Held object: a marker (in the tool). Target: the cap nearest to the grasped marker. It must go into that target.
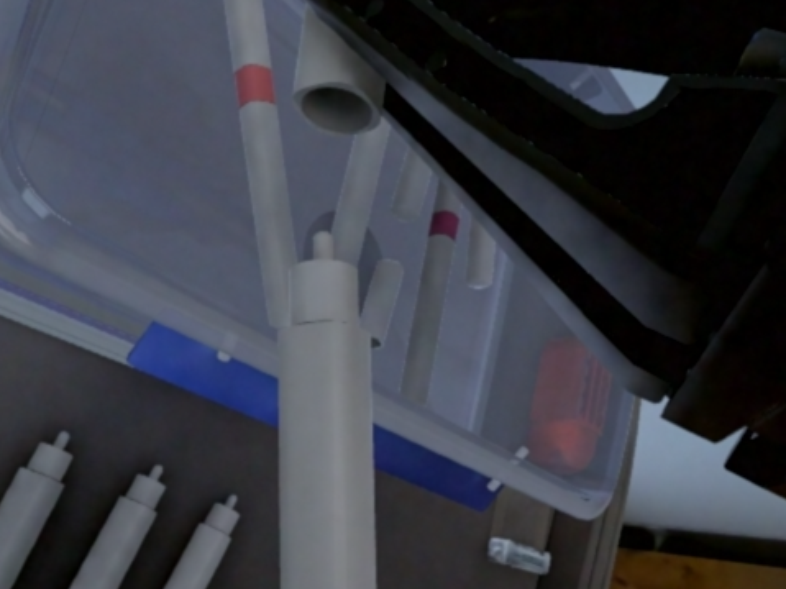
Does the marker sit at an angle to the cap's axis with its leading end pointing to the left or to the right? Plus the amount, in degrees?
left, 8.4 degrees

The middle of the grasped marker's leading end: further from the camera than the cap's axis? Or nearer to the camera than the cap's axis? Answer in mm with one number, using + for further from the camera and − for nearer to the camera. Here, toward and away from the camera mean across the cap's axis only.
0.7

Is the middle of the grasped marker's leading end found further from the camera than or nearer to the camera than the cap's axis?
further
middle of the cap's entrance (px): [336, 110]
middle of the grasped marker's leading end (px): [322, 231]
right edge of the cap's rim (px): [372, 118]
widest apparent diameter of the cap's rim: 73 px
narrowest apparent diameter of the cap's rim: 43 px
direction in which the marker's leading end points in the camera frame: [-0.02, -1.00, 0.08]
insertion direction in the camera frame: [0.12, -0.99, 0.10]
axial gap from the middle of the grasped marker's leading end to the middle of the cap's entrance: 19.0 mm
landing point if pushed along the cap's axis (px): [339, 113]
